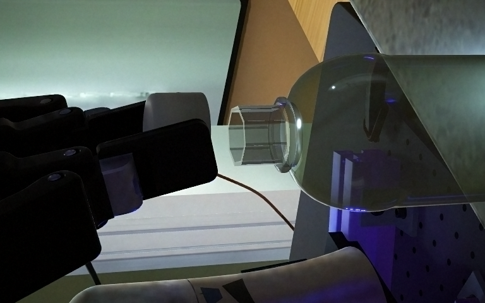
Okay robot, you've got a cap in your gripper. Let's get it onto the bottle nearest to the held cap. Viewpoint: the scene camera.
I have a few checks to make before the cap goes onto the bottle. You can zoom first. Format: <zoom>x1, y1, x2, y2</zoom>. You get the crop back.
<zoom>160, 80, 290, 210</zoom>
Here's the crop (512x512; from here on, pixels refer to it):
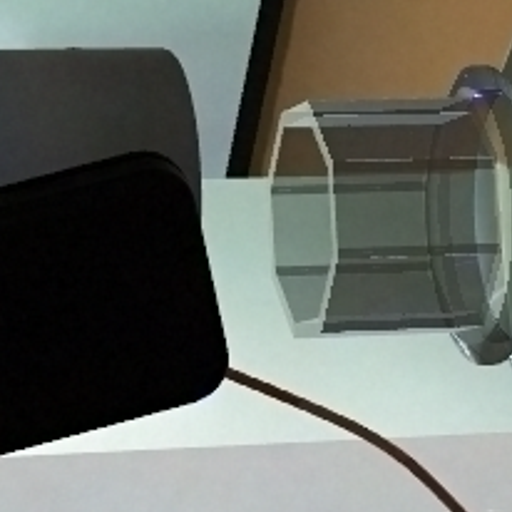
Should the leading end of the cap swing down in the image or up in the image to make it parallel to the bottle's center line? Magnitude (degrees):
Up, 2 deg
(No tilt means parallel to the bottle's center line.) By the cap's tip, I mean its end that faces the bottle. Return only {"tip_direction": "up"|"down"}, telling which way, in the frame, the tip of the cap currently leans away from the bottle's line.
{"tip_direction": "down"}
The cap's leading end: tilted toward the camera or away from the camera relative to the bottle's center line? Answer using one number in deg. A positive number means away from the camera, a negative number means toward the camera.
-1
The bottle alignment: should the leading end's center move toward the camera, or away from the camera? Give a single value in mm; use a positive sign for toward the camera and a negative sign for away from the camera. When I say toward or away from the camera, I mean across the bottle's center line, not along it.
-0.4
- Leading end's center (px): (165, 202)
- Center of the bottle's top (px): (300, 220)
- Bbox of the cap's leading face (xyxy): [130, 48, 202, 355]
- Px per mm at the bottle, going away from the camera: 3.1
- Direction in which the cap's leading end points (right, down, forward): [0.96, -0.01, 0.28]
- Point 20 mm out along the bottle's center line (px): (87, 226)
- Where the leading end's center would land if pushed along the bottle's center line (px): (300, 198)
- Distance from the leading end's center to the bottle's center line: 2.0 mm
